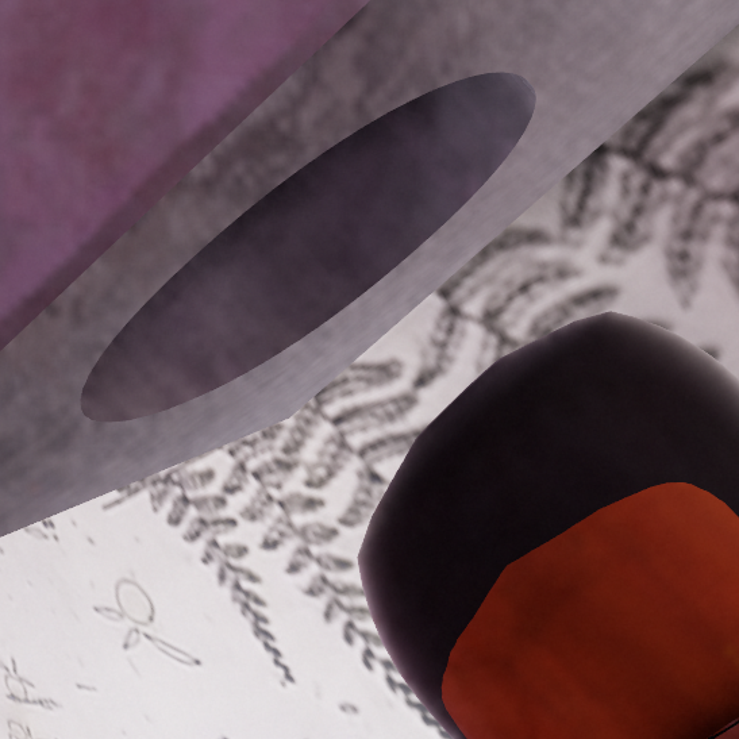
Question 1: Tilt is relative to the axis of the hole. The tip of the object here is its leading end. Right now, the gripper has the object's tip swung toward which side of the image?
Left
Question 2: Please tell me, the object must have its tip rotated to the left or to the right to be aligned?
To the right.
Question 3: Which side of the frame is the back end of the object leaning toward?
Right
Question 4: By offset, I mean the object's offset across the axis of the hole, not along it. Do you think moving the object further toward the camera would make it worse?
No
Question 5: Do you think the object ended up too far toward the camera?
No
